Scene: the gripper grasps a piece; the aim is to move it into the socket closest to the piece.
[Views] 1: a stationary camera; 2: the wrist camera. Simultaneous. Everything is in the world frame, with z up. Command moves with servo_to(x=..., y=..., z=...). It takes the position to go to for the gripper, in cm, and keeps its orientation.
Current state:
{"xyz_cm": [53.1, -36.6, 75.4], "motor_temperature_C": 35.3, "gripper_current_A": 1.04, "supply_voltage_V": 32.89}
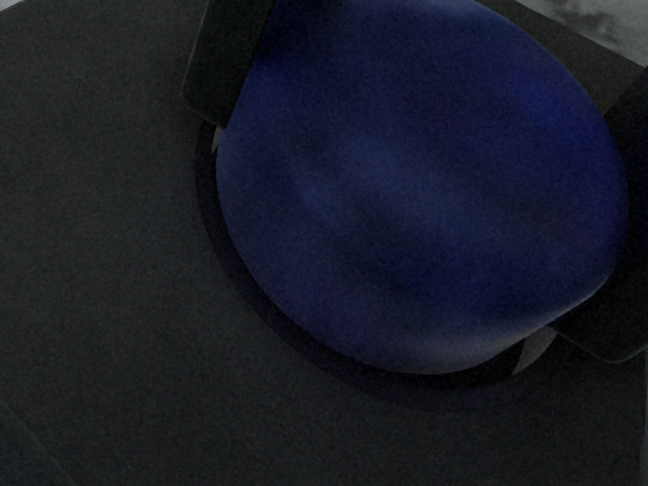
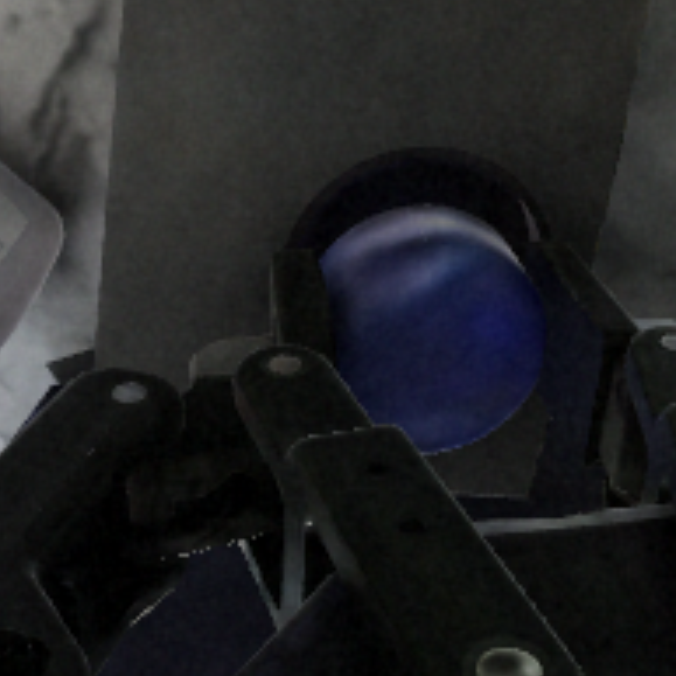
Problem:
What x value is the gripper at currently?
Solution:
53.1
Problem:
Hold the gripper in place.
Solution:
servo_to(x=53.1, y=-36.6, z=75.4)
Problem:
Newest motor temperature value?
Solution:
35.3 C
